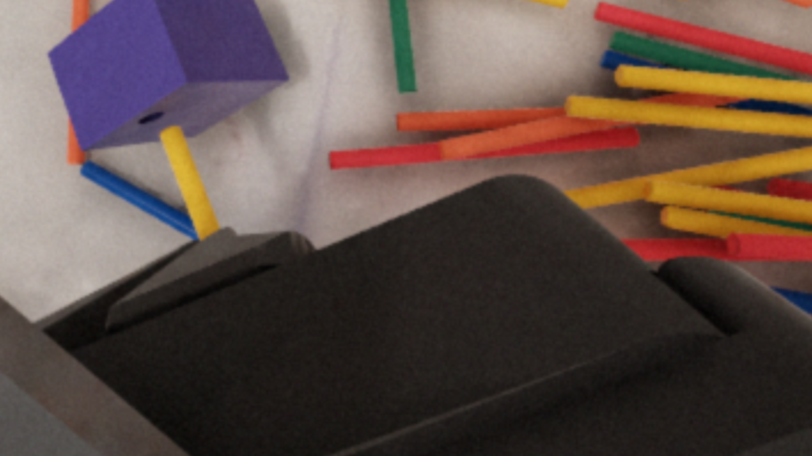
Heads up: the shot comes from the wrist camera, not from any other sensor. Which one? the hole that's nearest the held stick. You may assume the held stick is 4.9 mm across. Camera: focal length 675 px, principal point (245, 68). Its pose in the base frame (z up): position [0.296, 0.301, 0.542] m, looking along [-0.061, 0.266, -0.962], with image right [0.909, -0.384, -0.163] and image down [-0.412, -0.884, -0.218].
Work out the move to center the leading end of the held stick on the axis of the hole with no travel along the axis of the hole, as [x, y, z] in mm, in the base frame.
[-3.1, 0.0, -1.2]

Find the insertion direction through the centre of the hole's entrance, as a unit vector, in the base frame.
[0.00, 1.00, 0.00]

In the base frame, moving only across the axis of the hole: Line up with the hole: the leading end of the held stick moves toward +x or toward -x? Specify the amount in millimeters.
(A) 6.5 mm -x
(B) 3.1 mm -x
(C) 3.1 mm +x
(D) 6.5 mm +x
B

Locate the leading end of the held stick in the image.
(169, 130)

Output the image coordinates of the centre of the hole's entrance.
(151, 117)

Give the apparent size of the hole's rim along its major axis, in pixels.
28

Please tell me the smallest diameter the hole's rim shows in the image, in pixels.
7

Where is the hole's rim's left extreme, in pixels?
(138, 122)

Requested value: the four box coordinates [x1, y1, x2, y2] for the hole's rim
[138, 111, 164, 123]

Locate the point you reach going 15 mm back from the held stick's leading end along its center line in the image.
(194, 193)

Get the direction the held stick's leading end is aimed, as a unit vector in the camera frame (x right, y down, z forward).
[-0.38, -0.86, 0.33]

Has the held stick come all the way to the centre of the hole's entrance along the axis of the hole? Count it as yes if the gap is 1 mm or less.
No

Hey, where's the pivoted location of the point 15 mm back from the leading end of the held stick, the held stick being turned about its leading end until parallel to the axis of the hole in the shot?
(194, 194)

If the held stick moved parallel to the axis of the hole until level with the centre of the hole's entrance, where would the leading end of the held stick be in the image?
(162, 111)
